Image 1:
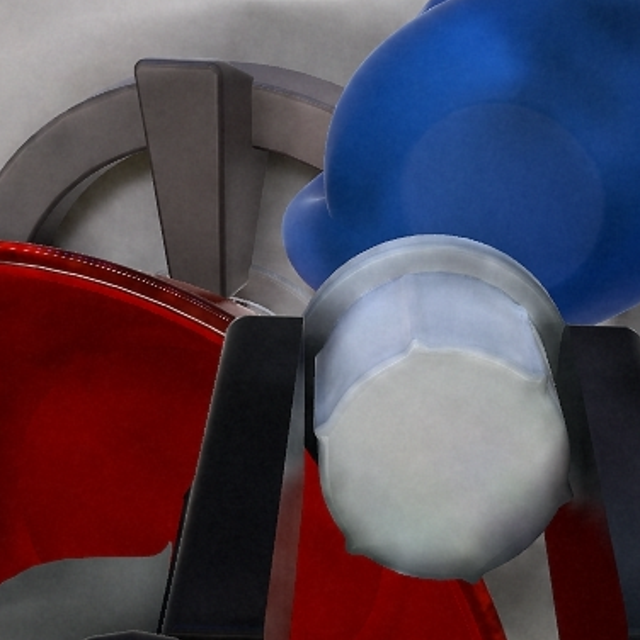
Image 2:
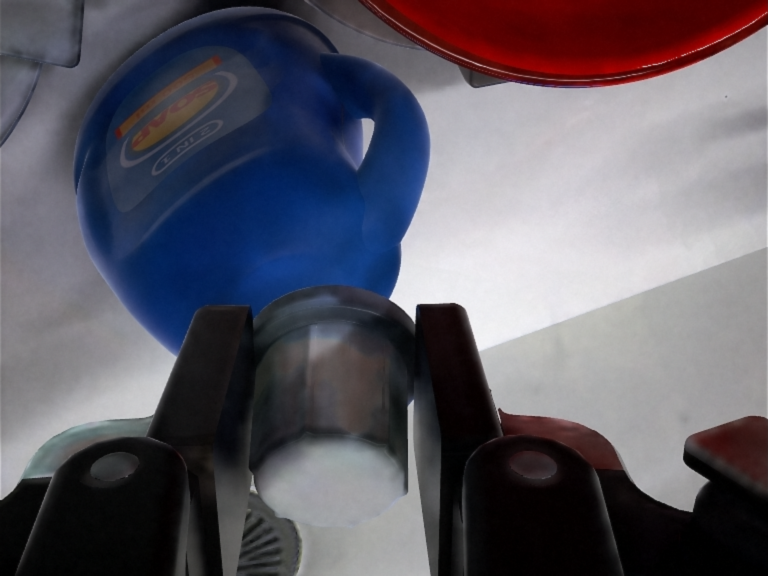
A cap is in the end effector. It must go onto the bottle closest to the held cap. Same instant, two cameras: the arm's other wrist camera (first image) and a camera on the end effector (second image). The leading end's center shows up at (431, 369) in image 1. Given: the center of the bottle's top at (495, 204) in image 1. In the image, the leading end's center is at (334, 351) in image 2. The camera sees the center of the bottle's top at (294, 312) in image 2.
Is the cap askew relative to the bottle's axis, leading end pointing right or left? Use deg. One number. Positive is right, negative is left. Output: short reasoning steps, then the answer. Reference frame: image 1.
Leading end at (431, 369)
20 mm back along its center line: (443, 448)
If it were straight, that would be at (361, 476)
The difference has a component of 78.6 px right
At about 12.28 px/mm, that's 78.6 / 12.28 = 6.4 mm
Its back end leans asin(6.4 / 20) = 19° that way, so its leading end points left
So: -19
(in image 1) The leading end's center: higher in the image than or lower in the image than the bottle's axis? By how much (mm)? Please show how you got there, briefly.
Leading end at (431, 369), bottle at (495, 204)
Gap along the axis ≈ 24.8 mm
Pushed straight on, it lands at (492, 274)
Its miss has a component of 69.8 px down in the image
Scale that way ≈ 8.5 px/mm
Offset = 69.8 / 8.5 = 8.2 mm
So: lower, 8.2 mm
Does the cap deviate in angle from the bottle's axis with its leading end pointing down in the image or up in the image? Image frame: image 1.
down
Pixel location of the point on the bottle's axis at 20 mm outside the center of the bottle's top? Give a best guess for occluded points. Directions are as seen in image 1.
(448, 269)
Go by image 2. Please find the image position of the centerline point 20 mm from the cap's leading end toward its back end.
(330, 459)
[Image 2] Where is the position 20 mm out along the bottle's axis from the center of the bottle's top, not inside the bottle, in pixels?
(326, 378)
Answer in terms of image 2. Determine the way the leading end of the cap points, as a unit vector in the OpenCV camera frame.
[-0.02, -0.64, 0.77]
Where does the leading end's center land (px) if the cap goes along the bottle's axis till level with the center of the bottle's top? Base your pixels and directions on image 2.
(291, 271)
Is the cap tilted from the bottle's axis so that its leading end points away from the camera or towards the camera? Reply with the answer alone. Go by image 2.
towards
